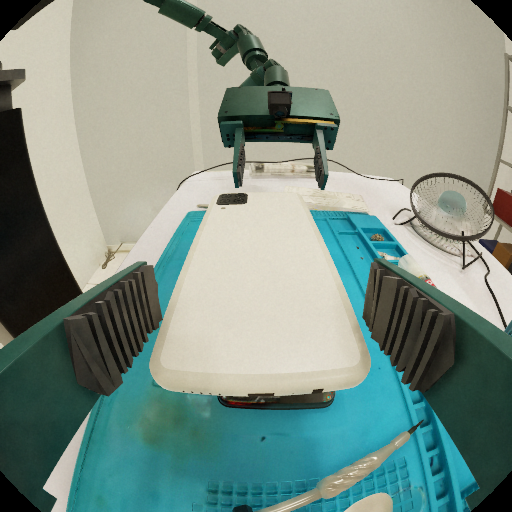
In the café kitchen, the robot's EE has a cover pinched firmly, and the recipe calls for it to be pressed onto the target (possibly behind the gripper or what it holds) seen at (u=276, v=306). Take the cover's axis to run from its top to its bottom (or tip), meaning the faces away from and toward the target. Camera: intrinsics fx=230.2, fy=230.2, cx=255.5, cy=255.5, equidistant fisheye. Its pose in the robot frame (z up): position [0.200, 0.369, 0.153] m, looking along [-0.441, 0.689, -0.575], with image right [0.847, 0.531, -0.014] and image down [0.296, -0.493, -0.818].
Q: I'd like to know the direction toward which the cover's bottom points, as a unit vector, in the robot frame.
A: [0.00, 0.00, -1.00]
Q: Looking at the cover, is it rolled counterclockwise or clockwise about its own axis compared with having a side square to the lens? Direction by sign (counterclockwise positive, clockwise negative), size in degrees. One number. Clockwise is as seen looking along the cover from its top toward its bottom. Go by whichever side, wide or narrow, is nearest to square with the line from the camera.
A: 0
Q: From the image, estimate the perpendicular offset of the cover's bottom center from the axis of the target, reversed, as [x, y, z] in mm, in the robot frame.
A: [3.8, 21.4, 0.0]
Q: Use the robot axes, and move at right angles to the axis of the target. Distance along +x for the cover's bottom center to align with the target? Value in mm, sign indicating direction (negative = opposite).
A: 3.8
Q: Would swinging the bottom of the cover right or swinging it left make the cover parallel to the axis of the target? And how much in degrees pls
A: 0 degrees
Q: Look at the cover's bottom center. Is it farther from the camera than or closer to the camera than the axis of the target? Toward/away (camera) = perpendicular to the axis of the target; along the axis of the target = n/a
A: closer
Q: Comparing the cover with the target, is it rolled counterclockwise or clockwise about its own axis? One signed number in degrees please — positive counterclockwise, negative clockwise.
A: 3
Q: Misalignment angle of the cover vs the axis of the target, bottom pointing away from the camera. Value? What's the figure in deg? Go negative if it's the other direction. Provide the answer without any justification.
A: 0
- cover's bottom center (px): [258, 251]
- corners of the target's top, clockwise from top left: [241, 250], [309, 251], [337, 402], [214, 401]
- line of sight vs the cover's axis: 56 degrees
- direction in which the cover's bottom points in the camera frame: [0.01, 0.82, 0.58]
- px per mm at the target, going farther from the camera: 0.9
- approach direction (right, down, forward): [0.01, 0.82, 0.57]
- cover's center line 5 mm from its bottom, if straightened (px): [258, 244]
